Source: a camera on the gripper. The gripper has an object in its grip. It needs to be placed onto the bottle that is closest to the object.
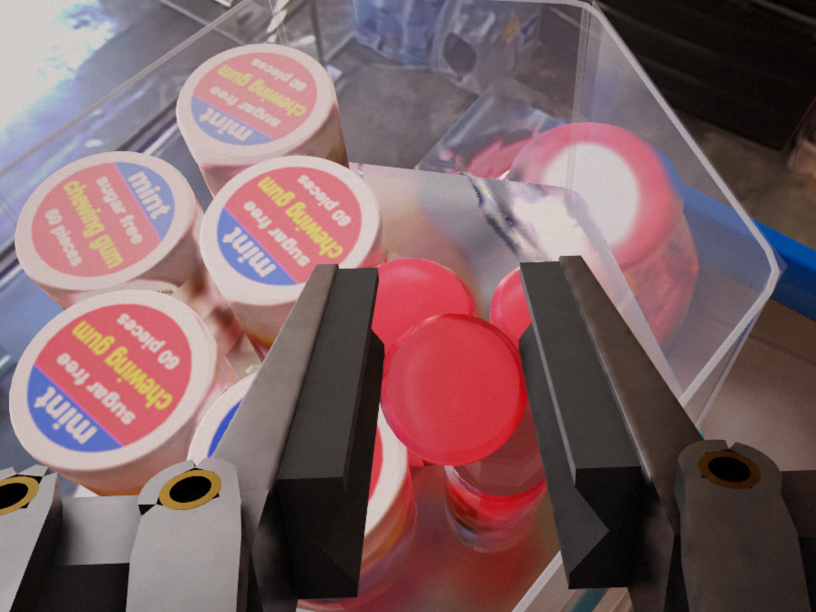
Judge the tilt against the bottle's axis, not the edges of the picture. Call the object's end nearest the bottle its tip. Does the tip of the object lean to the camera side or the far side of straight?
It leans to the far side, by 14°.
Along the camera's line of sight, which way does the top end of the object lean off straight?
Toward the camera
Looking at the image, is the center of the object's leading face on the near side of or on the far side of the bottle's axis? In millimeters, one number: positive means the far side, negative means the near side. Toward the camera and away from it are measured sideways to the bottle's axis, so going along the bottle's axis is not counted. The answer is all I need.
0.4
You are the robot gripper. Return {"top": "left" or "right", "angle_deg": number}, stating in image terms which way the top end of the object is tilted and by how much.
{"top": "right", "angle_deg": 2}
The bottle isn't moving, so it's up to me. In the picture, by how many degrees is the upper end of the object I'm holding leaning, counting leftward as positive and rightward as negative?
-2°
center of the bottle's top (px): (506, 416)
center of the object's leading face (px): (453, 397)
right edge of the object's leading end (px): (520, 404)
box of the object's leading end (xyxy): [386, 332, 520, 465]
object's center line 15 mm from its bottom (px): (453, 387)
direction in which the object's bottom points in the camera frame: [0.00, 0.24, 0.97]
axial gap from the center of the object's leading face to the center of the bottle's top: 7.3 mm
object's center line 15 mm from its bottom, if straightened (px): (452, 369)
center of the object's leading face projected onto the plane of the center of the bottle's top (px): (453, 409)
